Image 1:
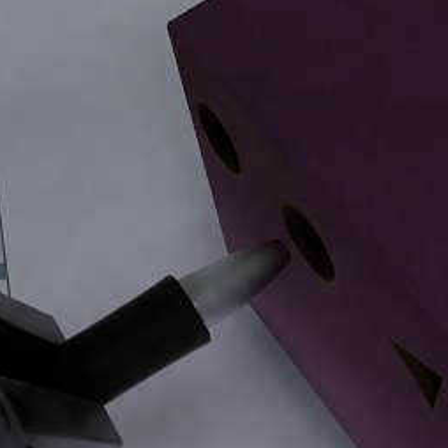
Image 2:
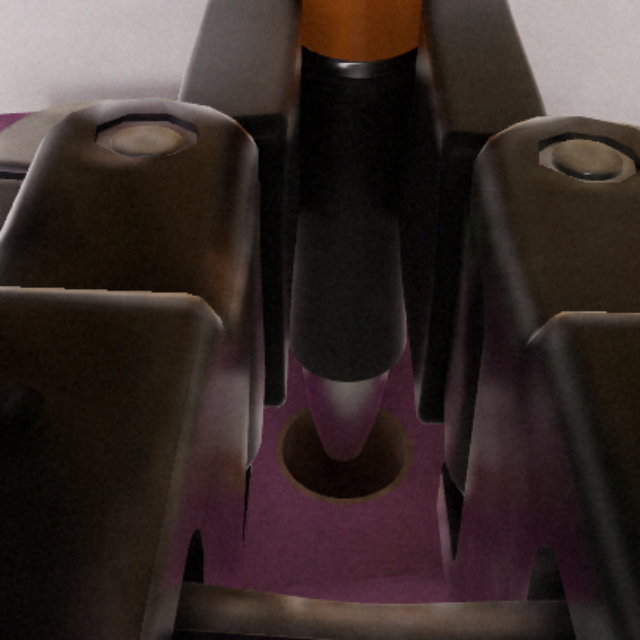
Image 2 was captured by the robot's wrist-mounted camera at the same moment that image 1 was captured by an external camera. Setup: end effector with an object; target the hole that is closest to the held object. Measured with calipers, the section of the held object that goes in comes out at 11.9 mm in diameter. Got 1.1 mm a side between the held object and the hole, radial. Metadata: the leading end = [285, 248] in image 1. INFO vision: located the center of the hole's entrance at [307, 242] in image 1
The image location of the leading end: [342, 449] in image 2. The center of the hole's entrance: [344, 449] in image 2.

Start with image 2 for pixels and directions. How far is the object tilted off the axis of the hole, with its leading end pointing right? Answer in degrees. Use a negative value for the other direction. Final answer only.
0.0
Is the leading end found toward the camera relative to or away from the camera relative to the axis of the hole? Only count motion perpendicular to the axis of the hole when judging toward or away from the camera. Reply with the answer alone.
toward
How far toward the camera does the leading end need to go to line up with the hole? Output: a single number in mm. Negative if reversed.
-3.8
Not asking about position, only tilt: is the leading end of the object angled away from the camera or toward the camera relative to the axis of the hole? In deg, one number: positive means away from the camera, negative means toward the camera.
+0.4
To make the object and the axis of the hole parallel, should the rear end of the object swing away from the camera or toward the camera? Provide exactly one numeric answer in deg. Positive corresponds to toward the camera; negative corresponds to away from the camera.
-0.4
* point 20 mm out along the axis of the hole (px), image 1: [199, 310]
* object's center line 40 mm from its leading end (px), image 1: [59, 388]
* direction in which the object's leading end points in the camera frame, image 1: [0.85, -0.52, 0.04]
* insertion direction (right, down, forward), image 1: [0.85, -0.53, 0.03]
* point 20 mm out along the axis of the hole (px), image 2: [349, 322]
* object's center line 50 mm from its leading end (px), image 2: [357, 63]
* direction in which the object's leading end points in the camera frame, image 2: [-0.01, 0.76, 0.65]
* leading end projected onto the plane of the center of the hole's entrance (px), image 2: [341, 475]
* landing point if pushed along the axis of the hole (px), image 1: [309, 233]
